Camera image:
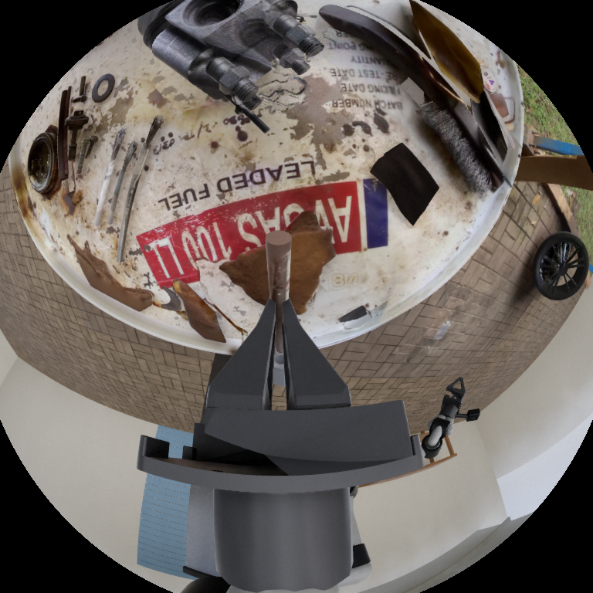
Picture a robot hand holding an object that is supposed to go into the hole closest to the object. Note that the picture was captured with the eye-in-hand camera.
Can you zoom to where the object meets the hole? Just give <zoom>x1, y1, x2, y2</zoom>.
<zoom>230, 290, 330, 390</zoom>
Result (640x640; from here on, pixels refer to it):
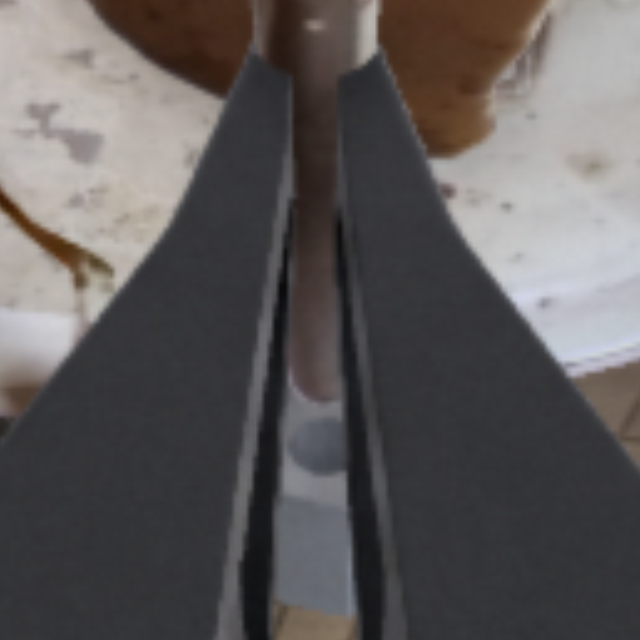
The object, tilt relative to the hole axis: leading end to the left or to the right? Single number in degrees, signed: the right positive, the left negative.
0
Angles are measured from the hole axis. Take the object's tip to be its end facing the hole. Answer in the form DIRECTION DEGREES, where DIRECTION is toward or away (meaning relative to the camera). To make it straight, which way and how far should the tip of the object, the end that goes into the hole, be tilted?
toward 14
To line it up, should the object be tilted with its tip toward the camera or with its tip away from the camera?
Tilt it 14° with its tip toward the camera.
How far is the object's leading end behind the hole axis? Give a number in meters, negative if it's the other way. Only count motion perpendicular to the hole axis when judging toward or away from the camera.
0.0003
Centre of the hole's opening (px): [325, 446]
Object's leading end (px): [322, 378]
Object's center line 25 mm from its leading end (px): [319, 279]
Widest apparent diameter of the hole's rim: 74 px
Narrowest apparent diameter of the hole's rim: 57 px
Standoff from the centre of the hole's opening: 0.0139 m
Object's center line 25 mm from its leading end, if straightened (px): [318, 238]
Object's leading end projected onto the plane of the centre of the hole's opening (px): [324, 444]
